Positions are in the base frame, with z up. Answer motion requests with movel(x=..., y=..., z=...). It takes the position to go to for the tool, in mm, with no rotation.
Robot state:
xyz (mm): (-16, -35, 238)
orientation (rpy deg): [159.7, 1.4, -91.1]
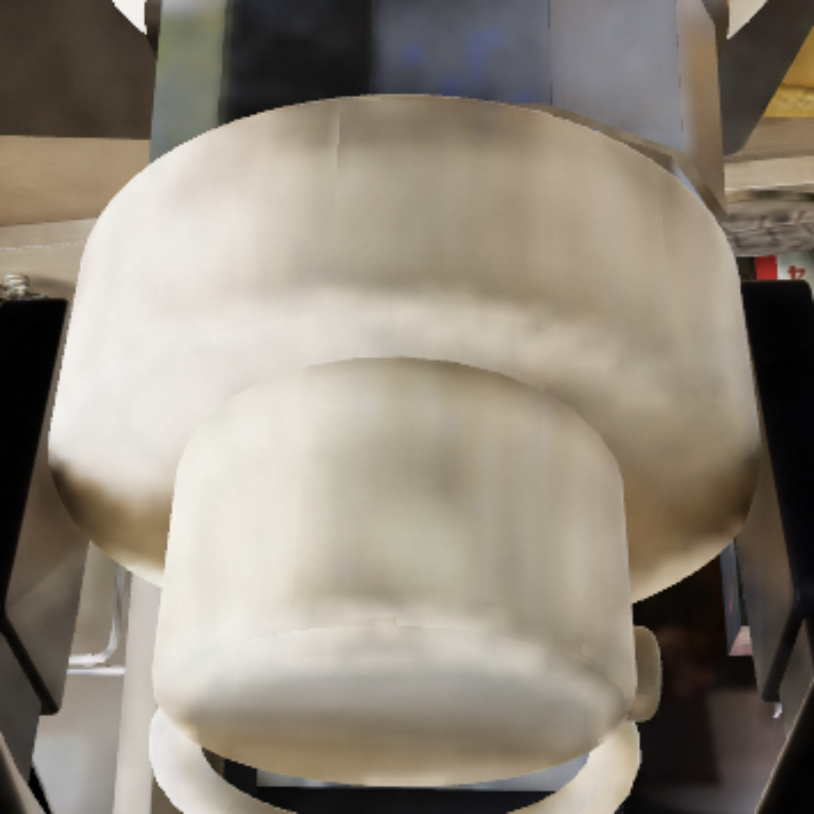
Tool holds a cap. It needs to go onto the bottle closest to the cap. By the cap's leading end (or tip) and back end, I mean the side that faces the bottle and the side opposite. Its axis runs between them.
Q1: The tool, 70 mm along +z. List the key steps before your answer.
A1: Now at (-16, -35, 238)
Move by (0, 0, 70)
x: -16 + 0 = -16
y: -35 + 0 = -35
z: 238 + 70 = 308
So: movel(x=-16, y=-35, z=308)
